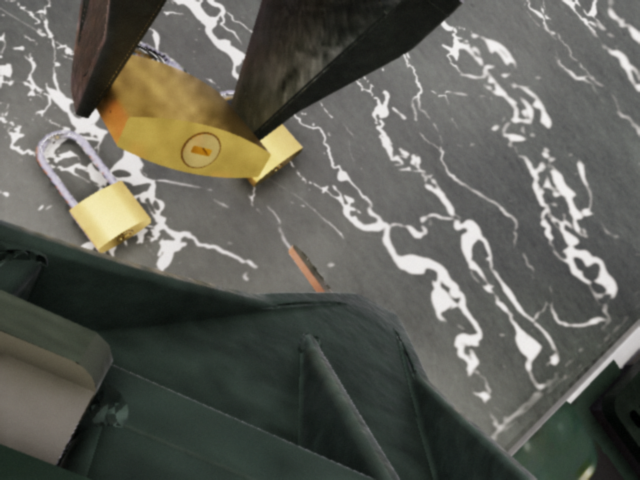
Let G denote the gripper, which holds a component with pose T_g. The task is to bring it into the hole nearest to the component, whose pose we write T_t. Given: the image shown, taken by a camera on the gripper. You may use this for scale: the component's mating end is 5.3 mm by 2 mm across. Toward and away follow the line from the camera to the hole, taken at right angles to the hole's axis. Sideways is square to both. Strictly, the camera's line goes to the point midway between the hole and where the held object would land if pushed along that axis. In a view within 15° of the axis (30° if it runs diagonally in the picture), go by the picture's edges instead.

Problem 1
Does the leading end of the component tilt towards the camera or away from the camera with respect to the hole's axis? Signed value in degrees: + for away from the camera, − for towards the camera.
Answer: 2

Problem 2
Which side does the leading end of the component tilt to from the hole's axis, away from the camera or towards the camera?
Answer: Away

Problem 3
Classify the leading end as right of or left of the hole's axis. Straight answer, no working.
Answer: Right

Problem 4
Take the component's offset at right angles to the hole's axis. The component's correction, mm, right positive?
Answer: -4.0 mm

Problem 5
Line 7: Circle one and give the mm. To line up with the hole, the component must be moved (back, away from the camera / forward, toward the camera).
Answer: Forward, toward the camera, 4.2 mm

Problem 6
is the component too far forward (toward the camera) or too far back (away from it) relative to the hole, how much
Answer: too far back, 4.2 mm

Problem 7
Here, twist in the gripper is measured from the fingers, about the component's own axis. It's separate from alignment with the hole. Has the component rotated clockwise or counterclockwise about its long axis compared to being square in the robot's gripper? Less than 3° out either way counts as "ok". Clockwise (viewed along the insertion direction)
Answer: Clockwise
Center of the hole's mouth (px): (201,151)
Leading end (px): (292,247)
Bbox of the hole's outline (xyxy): [190, 145, 212, 156]
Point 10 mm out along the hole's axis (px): (216,171)
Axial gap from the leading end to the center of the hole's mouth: 42.8 mm
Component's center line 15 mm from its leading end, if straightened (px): (324,289)
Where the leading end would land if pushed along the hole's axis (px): (219,152)
